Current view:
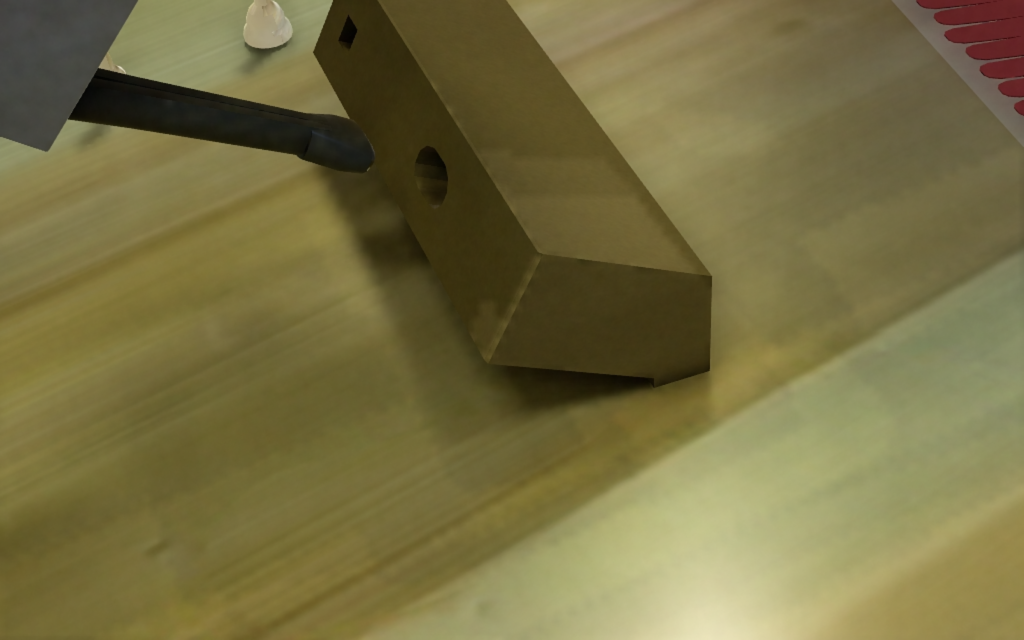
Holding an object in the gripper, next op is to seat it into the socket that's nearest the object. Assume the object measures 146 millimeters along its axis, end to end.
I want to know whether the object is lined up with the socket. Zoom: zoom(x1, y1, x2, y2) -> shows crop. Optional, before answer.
zoom(90, 0, 530, 440)
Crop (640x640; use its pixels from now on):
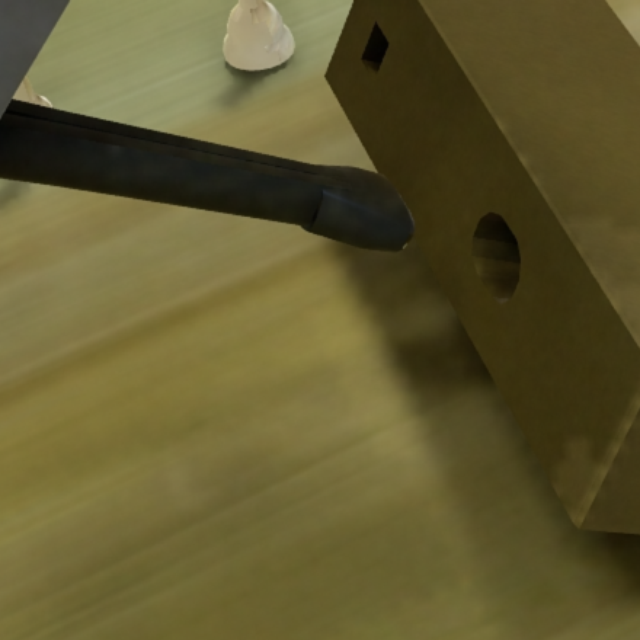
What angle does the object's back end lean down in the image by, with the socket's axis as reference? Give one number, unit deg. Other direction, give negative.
-1
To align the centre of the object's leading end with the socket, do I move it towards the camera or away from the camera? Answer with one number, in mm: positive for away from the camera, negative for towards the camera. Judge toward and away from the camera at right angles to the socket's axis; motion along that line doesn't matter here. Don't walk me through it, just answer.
0.6
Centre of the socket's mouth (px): x=496, y=256
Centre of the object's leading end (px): x=400, y=215
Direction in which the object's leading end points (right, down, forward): [0.84, 0.10, 0.54]
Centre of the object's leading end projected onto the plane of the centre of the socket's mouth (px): x=502, y=231
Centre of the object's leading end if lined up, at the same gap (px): x=394, y=240
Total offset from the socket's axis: 3.3 mm
